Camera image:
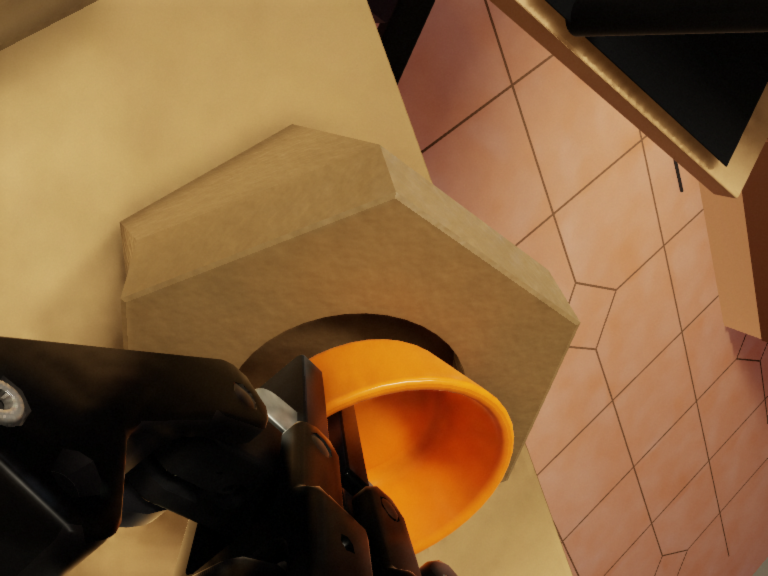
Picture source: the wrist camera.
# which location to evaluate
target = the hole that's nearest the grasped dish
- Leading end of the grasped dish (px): (352, 415)
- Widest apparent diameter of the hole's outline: 243 px
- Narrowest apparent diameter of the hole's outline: 166 px
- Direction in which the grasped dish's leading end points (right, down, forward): [-0.33, -0.57, 0.75]
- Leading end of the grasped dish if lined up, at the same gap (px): (351, 422)
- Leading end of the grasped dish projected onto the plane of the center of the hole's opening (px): (350, 399)
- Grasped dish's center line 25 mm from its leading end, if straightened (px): (363, 486)

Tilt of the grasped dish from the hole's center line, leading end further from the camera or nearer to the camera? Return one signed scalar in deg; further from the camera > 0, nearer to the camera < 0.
-0.9

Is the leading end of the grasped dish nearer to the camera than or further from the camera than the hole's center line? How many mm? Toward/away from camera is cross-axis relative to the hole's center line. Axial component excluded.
Nearer, 3.1 mm

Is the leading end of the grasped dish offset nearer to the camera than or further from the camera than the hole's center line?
Nearer

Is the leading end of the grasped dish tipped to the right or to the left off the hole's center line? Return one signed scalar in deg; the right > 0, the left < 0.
-10.3
